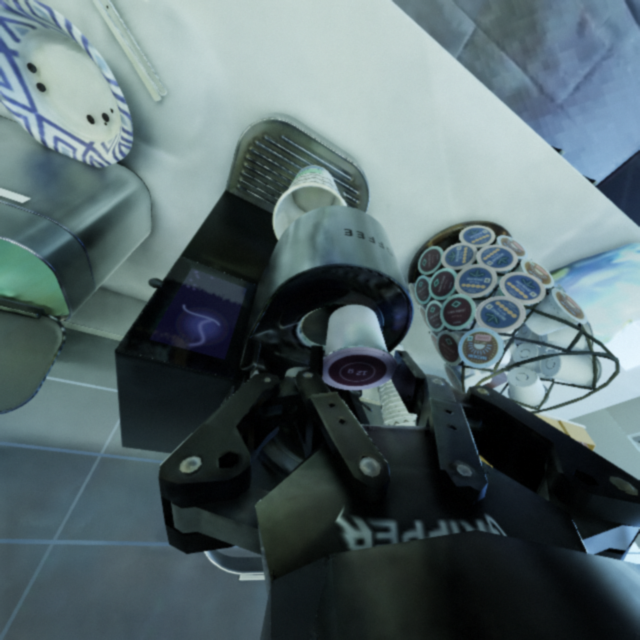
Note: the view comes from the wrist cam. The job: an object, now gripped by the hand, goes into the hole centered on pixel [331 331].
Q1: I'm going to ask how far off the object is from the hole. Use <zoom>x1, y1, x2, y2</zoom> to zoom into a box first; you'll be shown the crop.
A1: <zoom>240, 180, 470, 410</zoom>
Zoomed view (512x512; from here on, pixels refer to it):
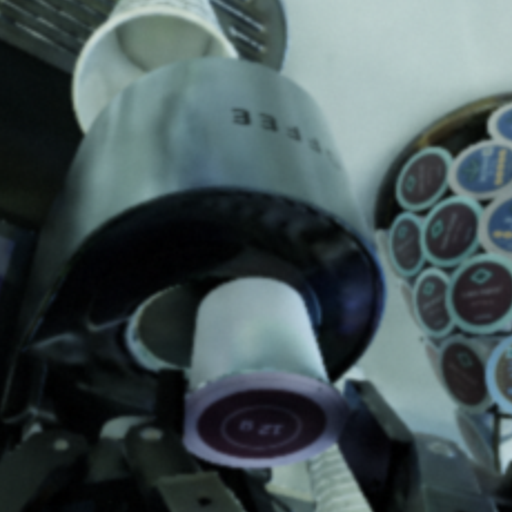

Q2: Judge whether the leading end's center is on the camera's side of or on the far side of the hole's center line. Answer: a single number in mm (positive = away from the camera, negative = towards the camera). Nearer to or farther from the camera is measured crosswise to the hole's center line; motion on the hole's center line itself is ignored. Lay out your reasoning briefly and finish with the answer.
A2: Leading end at [250, 315], hole at [202, 336]
Gap along the axis ≈ 3.8 mm
Pushed straight in, it lands at [249, 307]
Its miss has a component of 25.6 px towards the camera
Scale that way ≈ 1.88 px/mm
Offset = 25.6 / 1.88 = 13.6 mm
Answer: -13.6

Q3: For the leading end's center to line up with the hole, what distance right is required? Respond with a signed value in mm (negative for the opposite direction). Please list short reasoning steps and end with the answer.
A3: Leading end at [250, 315], hole at [202, 336]
Gap along the axis ≈ 3.8 mm
Pushed straight in, it lands at [249, 307]
Its miss has a component of 48.9 px right
Scale that way ≈ 2.81 px/mm
Offset = 48.9 / 2.81 = 17.4 mm
Answer: -17.4
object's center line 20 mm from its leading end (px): [255, 360]
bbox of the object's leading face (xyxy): [197, 276, 305, 349]
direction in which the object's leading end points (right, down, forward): [0.02, -0.72, 0.69]
